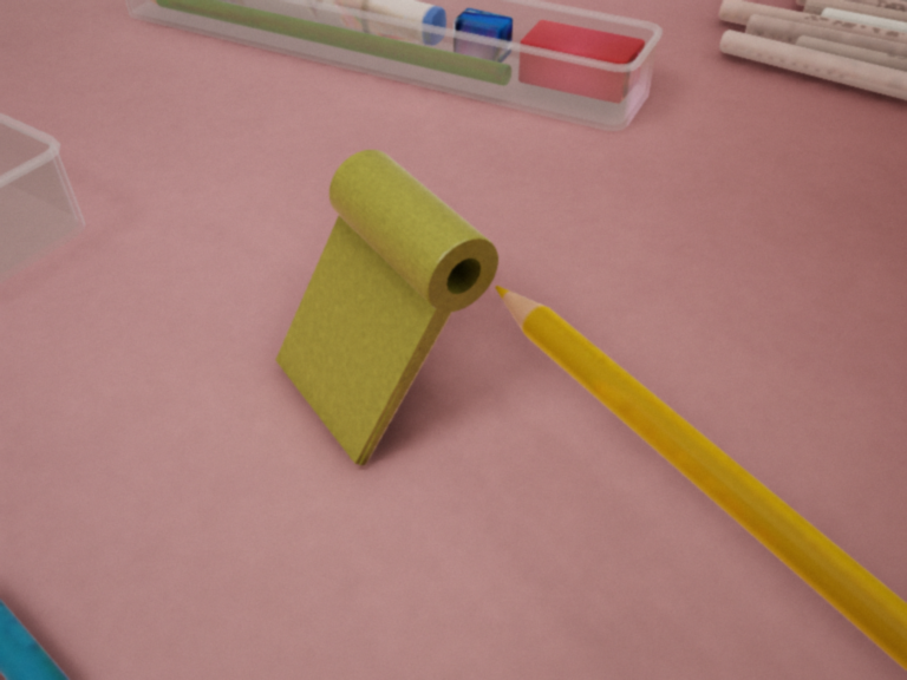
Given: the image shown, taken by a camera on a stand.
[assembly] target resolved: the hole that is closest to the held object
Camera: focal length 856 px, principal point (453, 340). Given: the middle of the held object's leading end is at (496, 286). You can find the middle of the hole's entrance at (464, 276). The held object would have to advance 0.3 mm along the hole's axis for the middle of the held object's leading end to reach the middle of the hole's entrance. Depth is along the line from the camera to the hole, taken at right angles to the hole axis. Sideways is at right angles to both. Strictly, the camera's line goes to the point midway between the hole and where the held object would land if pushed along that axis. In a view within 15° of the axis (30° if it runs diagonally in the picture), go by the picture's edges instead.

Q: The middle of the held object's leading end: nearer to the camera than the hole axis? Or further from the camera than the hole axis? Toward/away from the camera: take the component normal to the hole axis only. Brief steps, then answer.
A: Leading end at (496, 286), hole at (464, 276)
Gap along the axis ≈ 0.3 mm
Pushed straight in, it lands at (495, 286)
Its miss has a component of 29.9 px further from the camera
Scale that way ≈ 2.98 px/mm
Offset = 29.9 / 2.98 = 10.0 mm
Answer: Further

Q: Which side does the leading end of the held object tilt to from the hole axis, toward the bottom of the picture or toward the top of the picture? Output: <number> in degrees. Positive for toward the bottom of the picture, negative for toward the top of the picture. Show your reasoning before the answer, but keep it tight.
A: Leading end at (496, 286)
50 mm back along its center line: (669, 435)
If it were straight, that would be at (667, 437)
The difference has a component of 3.7 px toward the top of the picture
At about 5.71 px/mm, that's 3.7 / 5.71 = 0.6 mm
Its back end leans asin(0.6 / 50) = 1° that way, so its leading end points toward the bottom of the picture
Answer: +1

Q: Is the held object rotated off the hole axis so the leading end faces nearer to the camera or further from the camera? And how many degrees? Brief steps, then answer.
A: If it were straight, the held object would be seen about 53° from end-on
It's seen about 53° from end-on
Its back end leans 53 - 53 = 0°
Answer: 0 degrees
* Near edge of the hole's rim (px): (453, 267)
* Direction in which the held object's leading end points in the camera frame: [-0.58, -0.56, 0.59]
